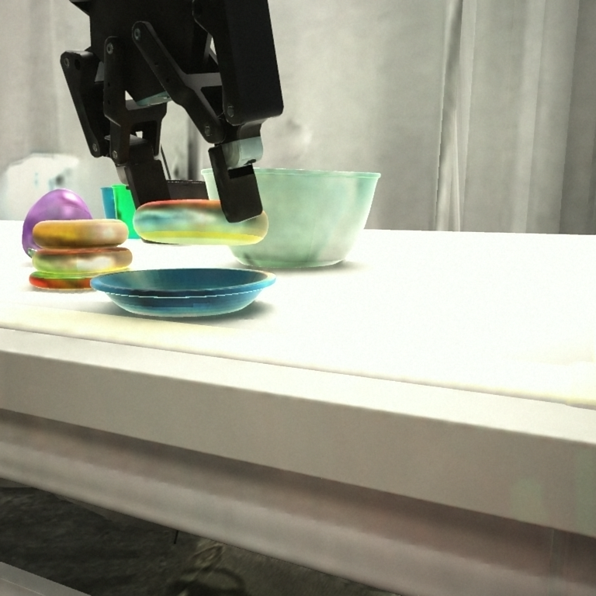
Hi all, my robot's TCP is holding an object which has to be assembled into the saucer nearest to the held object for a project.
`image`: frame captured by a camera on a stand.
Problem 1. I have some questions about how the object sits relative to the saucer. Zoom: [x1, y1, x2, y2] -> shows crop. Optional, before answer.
[0, 100, 330, 430]
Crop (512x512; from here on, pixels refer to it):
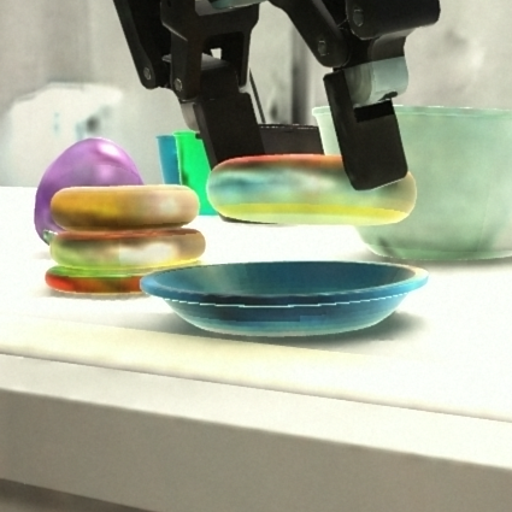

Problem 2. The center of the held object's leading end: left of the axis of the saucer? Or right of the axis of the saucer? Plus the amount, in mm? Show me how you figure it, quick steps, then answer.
Lower end at [311, 220], saucer at [285, 275]
Gap along the axis ≈ 18.9 mm
Pushed straight in, it lands at [312, 273]
Its miss has a component of 26.7 px right
Scale that way ≈ 2.87 px/mm
Offset = 26.7 / 2.87 = 9.3 mm
=> Right, 9.3 mm

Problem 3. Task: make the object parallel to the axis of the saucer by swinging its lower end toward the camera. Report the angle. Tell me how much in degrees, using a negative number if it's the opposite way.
-8

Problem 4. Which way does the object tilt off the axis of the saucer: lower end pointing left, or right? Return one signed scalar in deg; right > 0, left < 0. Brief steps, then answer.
Lower end at [311, 220]
10 mm back along its center line: [311, 192]
If it were straight, that would be at [310, 191]
The difference has a component of 1.5 px right
At about 2.87 px/mm, that's 1.5 / 2.87 = 0.5 mm
Its back end leans asin(0.5 / 10) = 3° that way, so its lower end points left
=> -3
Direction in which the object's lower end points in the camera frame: [-0.03, 1.00, 0.02]
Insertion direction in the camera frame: [0.00, 0.99, 0.16]
